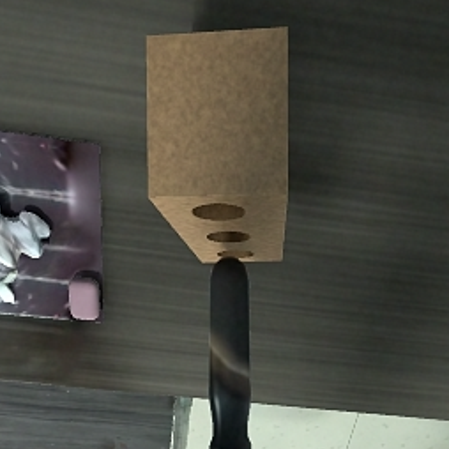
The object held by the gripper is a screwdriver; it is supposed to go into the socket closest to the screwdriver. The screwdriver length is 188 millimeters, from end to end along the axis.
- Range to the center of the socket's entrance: 20.4 cm
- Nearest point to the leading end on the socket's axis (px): [228, 256]
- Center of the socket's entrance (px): [228, 237]
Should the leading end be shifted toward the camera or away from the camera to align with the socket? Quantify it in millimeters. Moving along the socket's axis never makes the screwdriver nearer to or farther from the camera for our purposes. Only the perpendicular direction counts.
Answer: Hard to tell from this view: somewhere between 9.0 mm toward and 5.0 mm away. I'd look again from closer, or from another side.
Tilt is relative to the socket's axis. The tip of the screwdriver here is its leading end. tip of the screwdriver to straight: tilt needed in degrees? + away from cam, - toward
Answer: -15.4°
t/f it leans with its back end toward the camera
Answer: true
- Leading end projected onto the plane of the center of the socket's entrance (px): [229, 240]
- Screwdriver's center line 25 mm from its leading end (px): [229, 309]
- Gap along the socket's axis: 8.5 mm
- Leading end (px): [229, 259]
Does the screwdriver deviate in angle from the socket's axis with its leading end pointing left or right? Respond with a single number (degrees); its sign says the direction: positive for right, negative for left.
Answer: 0.1
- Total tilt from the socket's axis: 15.4°
